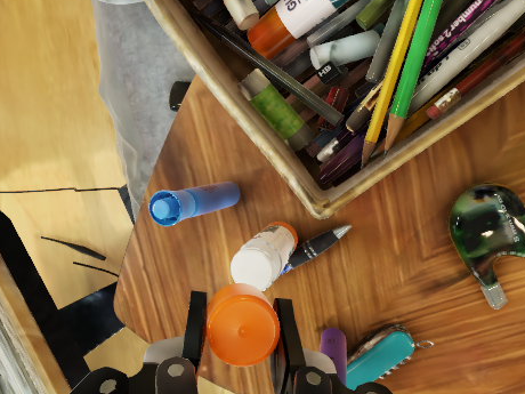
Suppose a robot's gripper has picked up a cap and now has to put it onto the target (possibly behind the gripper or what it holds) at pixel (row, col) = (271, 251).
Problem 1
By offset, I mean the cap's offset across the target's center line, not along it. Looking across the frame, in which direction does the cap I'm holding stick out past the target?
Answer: To the right.

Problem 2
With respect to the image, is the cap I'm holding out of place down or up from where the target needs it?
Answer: down

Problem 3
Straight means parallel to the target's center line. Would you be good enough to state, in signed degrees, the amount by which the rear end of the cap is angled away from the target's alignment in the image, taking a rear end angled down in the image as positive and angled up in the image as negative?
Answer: -7°

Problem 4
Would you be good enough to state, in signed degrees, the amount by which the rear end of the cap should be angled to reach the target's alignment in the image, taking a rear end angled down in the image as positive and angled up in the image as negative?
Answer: +7°

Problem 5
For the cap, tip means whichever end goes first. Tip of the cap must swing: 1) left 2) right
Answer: 2

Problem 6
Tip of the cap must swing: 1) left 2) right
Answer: 2

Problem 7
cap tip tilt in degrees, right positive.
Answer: -19
